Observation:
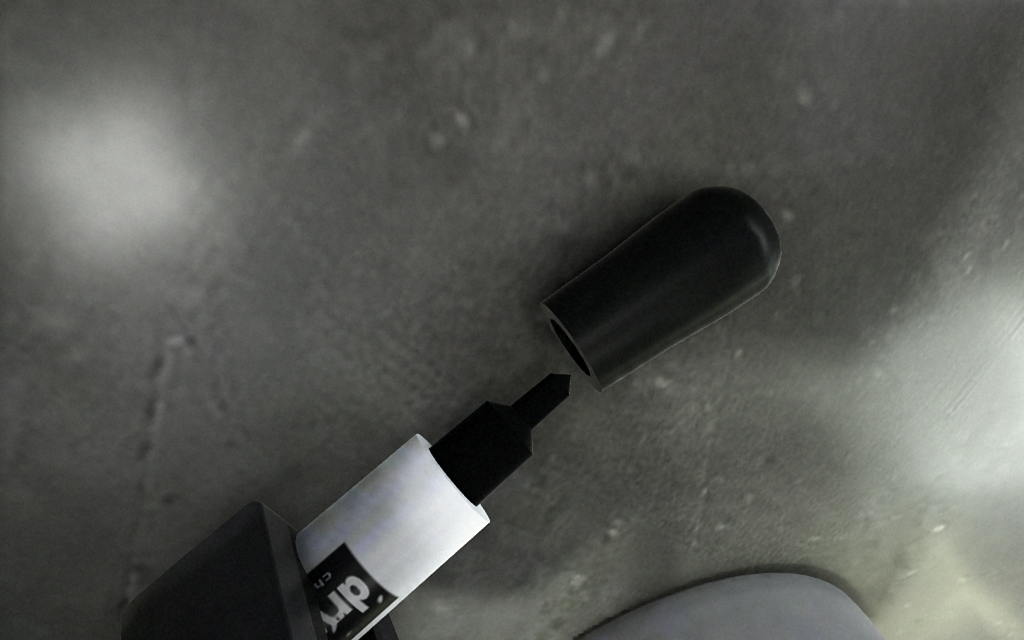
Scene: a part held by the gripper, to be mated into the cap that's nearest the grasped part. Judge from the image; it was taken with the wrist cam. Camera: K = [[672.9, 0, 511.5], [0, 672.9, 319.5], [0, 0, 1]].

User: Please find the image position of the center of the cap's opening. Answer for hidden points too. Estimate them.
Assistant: (570, 347)
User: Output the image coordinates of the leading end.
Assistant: (570, 374)
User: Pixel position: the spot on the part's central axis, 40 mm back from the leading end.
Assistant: (340, 574)
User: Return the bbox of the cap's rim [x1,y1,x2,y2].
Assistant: [550, 318, 590, 376]
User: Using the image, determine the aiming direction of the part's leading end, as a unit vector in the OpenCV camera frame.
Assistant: [0.76, -0.64, 0.12]
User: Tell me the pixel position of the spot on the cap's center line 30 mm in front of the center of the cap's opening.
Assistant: (404, 459)
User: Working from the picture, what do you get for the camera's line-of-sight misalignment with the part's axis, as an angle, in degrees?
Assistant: 82°
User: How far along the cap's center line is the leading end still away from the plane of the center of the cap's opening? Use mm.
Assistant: 3.4 mm
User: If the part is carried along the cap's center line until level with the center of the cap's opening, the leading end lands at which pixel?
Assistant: (591, 361)
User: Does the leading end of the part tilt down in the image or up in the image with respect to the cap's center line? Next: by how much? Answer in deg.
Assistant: Up, 7°
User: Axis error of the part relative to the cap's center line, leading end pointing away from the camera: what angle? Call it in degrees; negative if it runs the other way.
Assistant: 2
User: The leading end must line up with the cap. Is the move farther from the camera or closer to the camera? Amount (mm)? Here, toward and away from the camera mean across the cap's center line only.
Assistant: Farther, 10.0 mm
